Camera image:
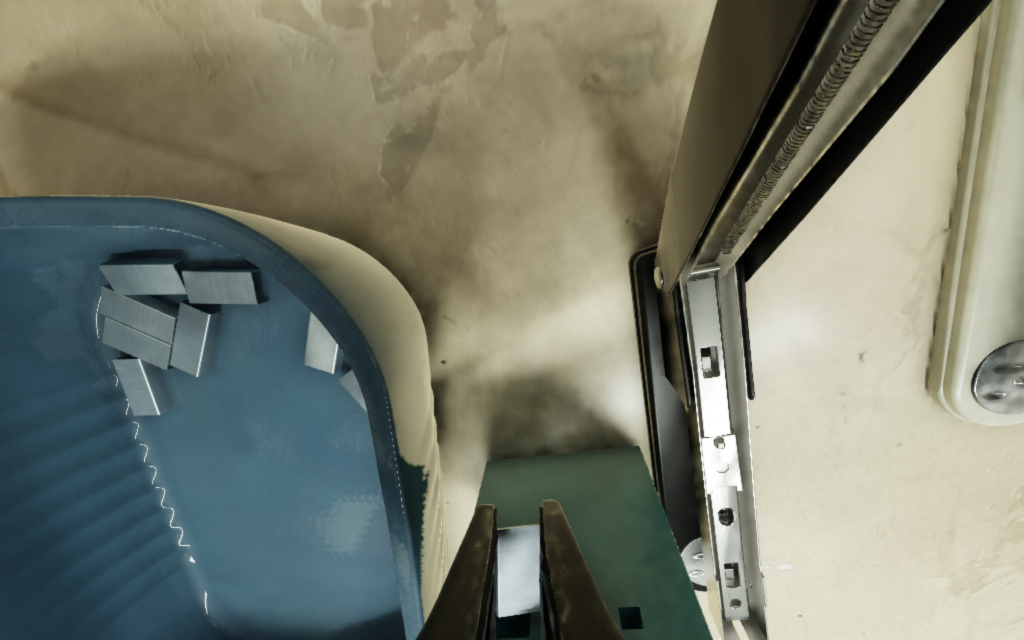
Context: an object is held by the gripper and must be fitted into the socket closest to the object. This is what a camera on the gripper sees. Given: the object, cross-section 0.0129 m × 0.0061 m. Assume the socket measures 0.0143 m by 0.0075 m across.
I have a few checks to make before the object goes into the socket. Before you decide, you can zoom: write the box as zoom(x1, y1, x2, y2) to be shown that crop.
zoom(440, 450, 630, 640)
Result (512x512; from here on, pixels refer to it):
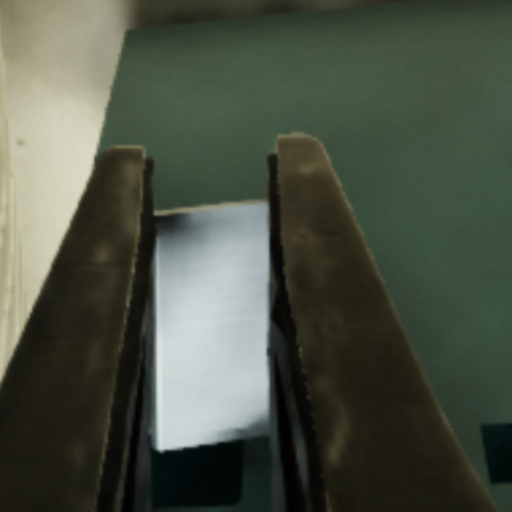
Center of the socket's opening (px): (170, 465)
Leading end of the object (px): (215, 411)
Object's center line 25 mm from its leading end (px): (214, 196)
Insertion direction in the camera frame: [0.18, 0.95, 0.27]
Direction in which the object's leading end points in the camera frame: [0.01, 0.97, 0.24]
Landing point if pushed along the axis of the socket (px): (220, 435)
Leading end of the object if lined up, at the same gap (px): (164, 441)
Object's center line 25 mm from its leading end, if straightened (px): (167, 207)
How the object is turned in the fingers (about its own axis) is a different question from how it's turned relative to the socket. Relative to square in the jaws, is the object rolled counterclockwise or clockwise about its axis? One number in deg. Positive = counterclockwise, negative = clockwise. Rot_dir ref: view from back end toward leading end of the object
+9
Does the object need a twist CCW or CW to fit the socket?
It needs a 14° twist CW.
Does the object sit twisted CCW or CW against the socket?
It sits twisted 14° CCW.
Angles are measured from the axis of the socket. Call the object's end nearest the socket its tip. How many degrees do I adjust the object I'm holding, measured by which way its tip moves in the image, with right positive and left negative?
10°
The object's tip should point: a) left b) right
b
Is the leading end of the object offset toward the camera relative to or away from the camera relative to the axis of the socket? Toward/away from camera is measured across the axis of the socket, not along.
Away
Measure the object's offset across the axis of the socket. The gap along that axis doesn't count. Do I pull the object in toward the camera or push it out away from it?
Pull it in toward the camera, 1.0 mm.
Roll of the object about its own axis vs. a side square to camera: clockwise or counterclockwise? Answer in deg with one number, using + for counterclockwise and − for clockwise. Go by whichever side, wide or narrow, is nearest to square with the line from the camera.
+9
